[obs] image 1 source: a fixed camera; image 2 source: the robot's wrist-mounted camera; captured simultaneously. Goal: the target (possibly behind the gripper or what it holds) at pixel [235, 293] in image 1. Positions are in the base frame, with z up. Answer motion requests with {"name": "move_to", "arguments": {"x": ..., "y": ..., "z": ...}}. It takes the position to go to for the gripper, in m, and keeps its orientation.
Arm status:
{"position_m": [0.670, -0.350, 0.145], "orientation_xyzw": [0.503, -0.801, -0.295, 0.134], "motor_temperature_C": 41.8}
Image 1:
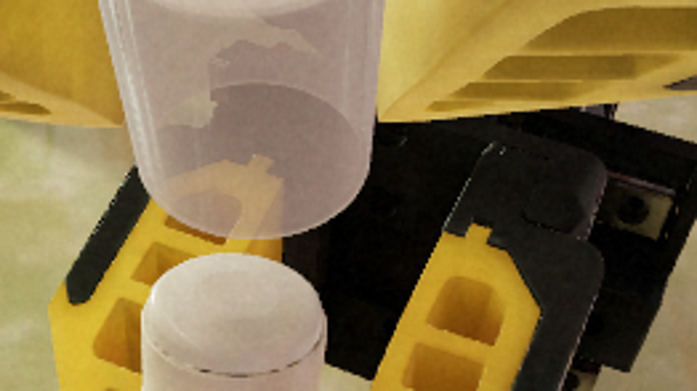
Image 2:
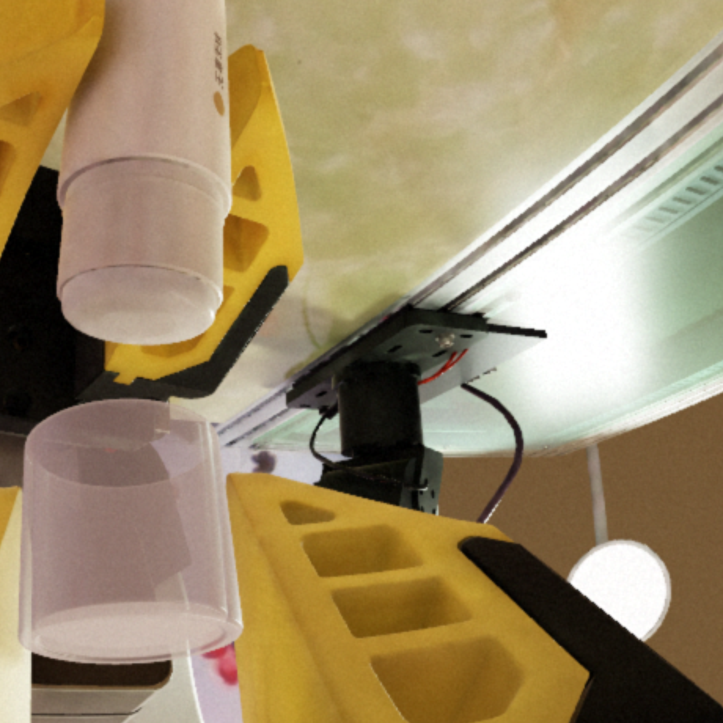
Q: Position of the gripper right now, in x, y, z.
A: [0.670, -0.350, 0.145]

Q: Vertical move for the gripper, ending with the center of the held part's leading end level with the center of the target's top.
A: {"name": "move_to", "arguments": {"x": 0.670, "y": -0.350, "z": 0.129}}
